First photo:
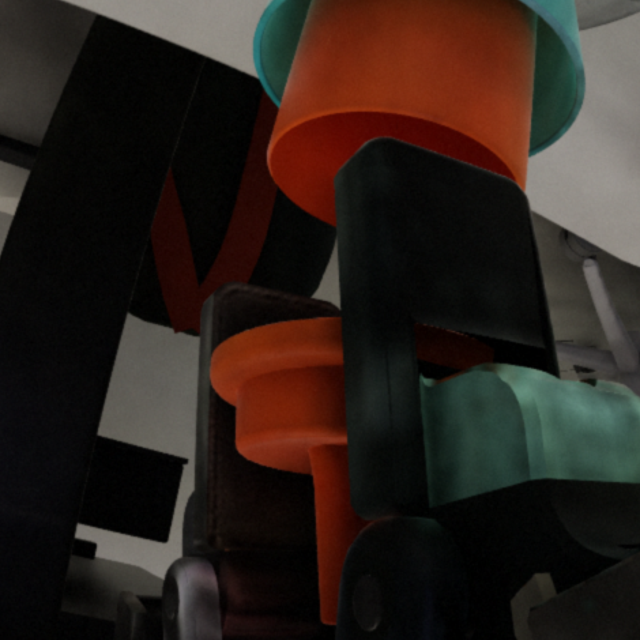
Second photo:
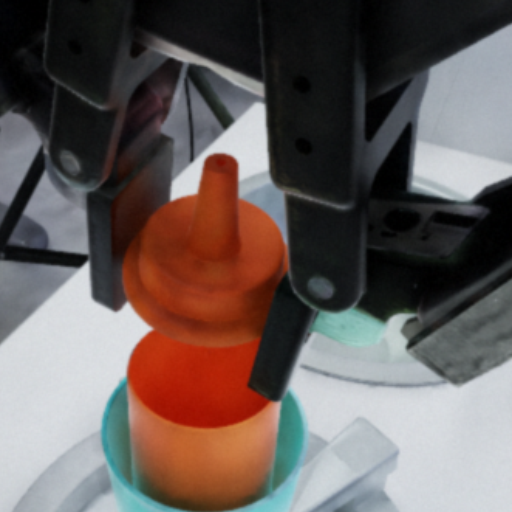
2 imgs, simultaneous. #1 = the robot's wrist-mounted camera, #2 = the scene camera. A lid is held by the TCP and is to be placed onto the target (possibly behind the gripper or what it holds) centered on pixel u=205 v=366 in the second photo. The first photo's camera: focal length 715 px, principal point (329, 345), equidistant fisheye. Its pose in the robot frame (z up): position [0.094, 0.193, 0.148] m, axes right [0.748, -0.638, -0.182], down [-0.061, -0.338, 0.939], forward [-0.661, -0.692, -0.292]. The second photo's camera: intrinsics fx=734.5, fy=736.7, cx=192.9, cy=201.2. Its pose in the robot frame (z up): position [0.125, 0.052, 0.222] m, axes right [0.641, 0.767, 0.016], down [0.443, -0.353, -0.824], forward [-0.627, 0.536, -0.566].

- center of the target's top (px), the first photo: (393, 187)
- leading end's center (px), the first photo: (359, 371)
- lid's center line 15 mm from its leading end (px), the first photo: (353, 494)
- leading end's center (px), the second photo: (209, 276)
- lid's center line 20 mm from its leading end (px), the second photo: (216, 204)
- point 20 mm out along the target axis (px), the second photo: (207, 299)
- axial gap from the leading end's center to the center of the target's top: 26 mm
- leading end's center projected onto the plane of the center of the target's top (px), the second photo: (206, 365)
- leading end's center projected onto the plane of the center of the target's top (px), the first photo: (391, 186)
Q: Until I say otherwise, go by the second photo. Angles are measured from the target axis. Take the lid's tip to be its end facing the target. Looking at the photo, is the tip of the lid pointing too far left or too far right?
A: It's pointing too far left.
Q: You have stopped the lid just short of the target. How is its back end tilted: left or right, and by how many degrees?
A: Right, 2°
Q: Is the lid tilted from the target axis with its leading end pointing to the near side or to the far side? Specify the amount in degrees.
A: 7° to the far side
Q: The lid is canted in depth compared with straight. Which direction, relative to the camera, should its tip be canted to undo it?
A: Toward the camera
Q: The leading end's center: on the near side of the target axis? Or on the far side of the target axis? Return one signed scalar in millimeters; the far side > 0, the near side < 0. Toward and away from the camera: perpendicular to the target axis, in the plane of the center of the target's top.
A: 0
